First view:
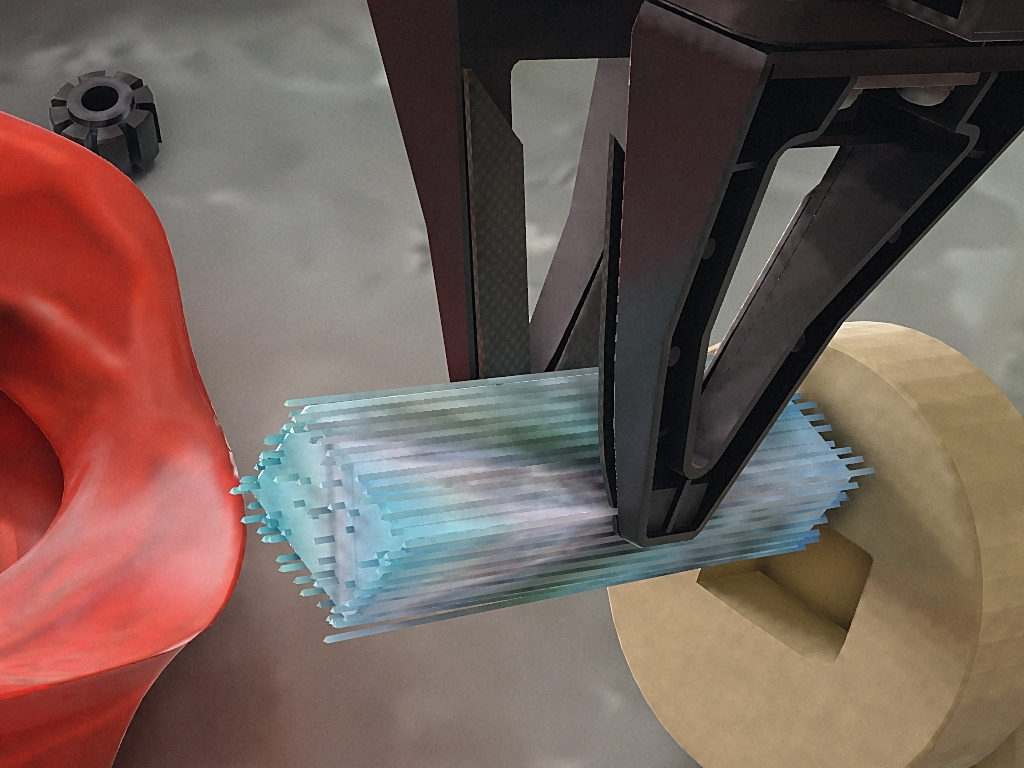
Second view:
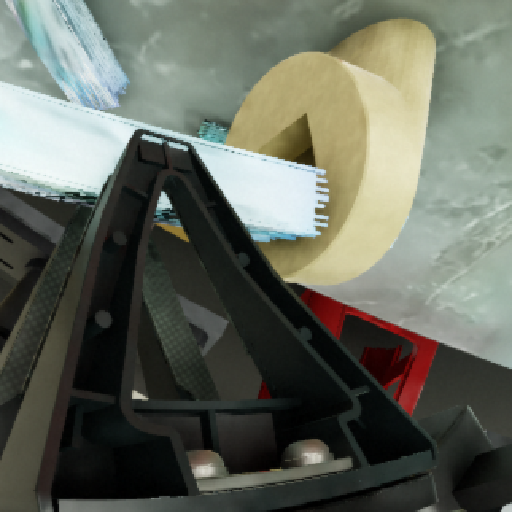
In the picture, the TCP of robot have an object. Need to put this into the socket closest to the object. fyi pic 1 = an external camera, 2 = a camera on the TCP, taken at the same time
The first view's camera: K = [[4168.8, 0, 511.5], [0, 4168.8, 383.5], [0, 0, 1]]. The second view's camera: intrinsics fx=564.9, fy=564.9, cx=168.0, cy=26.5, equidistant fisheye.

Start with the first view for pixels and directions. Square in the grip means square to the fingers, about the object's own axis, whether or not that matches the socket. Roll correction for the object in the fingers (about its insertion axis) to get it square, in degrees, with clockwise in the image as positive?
-23°
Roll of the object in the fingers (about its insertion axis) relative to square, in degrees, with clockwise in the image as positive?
23°
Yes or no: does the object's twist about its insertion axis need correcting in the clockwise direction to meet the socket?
No
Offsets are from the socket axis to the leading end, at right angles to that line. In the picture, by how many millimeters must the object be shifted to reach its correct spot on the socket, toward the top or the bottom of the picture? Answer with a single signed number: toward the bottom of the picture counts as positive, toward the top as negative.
+17 mm
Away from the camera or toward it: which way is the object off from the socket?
toward
